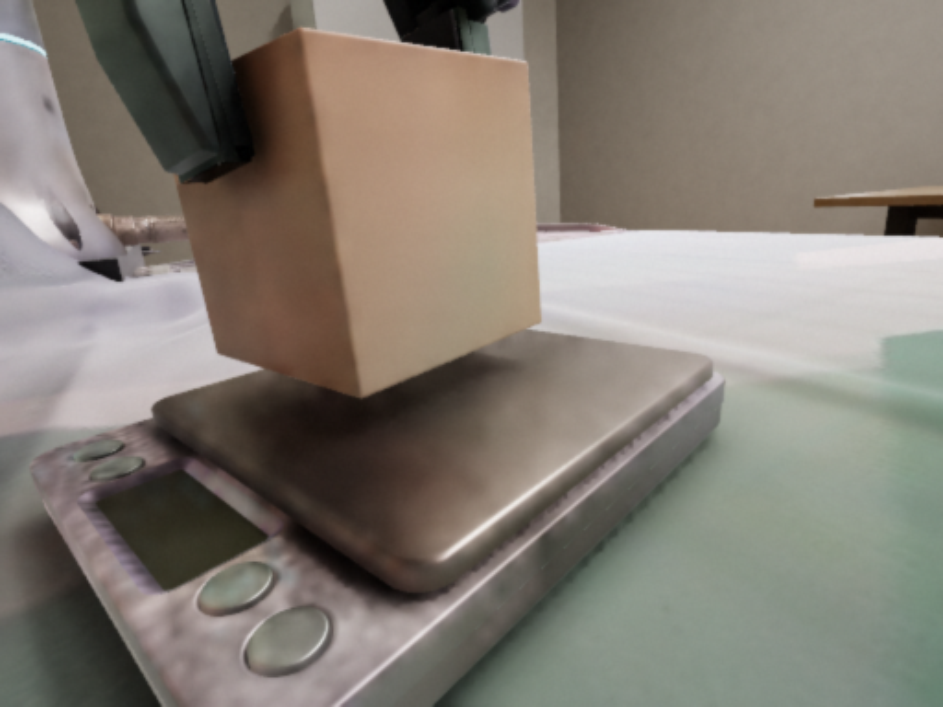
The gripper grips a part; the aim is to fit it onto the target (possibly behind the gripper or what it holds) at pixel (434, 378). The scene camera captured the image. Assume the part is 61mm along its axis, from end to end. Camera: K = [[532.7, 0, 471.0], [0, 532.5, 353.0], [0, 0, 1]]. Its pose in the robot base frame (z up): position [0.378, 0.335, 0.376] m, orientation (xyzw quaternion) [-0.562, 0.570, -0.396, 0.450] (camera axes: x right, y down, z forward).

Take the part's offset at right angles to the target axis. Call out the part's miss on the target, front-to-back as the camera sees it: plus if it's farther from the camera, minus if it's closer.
+12 mm

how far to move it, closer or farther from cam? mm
closer, 12 mm

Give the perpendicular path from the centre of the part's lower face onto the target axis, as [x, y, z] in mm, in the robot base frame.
[-9.5, -14.2, 0.0]

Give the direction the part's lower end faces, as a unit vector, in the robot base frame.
[0.02, -0.01, -1.00]

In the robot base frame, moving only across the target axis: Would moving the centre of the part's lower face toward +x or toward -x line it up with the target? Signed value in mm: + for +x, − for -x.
-10

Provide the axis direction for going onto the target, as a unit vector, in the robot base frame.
[0.00, 0.00, -1.00]

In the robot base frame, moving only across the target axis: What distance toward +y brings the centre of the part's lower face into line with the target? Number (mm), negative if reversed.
-14

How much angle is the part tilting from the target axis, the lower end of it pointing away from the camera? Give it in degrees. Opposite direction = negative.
+1

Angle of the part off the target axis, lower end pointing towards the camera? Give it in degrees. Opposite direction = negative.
-1

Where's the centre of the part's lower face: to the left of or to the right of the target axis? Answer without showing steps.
left

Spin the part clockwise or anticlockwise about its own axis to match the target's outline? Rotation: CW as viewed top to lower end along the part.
clockwise

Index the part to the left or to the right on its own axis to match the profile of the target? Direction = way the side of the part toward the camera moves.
left

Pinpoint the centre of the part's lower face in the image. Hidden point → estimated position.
(381,339)

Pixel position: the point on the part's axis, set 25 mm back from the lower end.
(367,240)

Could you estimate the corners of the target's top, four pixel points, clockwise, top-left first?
(139,401), (440,316), (723,355), (418,578)

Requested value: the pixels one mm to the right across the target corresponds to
4.1

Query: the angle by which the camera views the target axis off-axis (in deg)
71

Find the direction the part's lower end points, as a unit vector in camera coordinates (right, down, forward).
[0.08, 0.95, 0.30]

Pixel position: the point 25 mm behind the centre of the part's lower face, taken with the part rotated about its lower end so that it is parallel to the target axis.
(369,240)

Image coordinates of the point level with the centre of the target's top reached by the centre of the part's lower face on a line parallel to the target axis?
(384,369)
